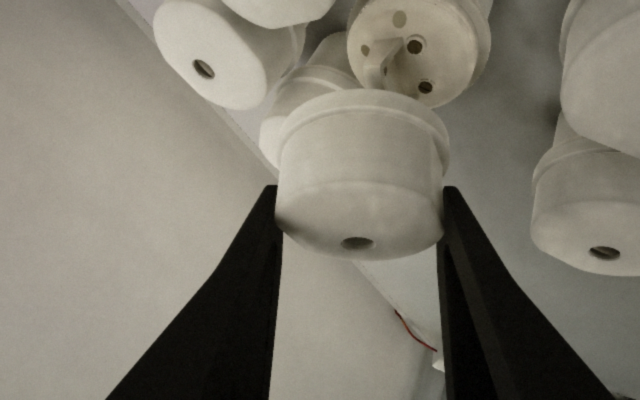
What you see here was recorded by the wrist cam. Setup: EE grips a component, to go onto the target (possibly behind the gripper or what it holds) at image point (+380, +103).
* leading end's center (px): (361, 150)
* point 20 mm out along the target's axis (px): (357, 150)
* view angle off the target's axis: 47°
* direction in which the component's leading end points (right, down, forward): [0.08, -0.86, 0.50]
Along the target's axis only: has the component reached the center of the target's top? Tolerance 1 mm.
no
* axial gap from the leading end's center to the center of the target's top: 16.4 mm
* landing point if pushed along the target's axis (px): (379, 112)
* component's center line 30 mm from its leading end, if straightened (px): (322, 232)
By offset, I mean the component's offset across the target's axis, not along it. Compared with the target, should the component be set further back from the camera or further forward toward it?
Further forward
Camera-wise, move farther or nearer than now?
Nearer
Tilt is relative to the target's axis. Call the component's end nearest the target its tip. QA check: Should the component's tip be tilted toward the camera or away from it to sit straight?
The tip should be tilted 4° toward the camera.
